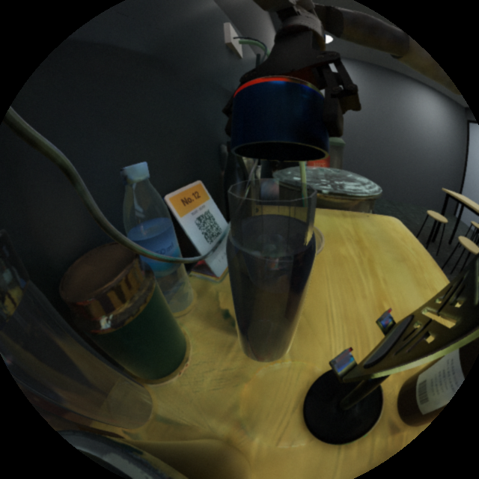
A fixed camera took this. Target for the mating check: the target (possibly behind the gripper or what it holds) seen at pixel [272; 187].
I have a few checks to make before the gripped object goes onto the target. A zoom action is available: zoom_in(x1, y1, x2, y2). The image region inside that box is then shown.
zoom_in(190, 80, 350, 240)
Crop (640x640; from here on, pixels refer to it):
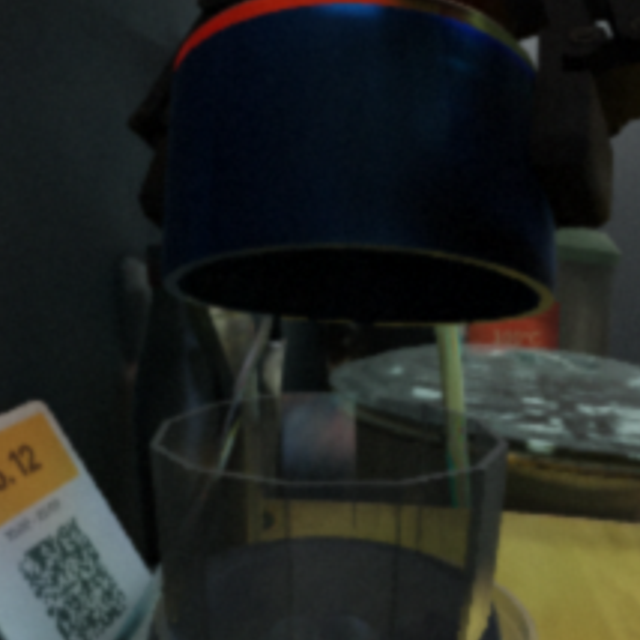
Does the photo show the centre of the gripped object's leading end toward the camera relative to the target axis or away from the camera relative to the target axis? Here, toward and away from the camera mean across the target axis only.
Away
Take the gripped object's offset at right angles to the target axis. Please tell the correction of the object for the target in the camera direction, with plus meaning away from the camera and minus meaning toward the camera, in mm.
-7.7 mm
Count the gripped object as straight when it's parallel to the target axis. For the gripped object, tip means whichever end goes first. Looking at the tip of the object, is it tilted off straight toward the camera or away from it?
Toward
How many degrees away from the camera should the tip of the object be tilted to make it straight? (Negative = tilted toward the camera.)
15.6°
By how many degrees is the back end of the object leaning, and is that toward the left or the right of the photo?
1.8°, toward the right.
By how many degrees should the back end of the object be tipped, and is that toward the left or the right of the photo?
1.8°, toward the left.
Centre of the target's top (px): (328, 428)
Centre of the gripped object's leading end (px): (358, 293)
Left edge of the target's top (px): (155, 429)
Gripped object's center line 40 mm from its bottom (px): (356, 77)
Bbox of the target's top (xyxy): [153, 392, 505, 485]
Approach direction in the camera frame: [0.07, 0.86, 0.51]
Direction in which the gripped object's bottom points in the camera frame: [-0.02, 0.96, 0.27]
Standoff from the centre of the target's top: 21.0 mm
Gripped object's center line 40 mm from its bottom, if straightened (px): (348, 55)
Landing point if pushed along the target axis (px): (359, 417)
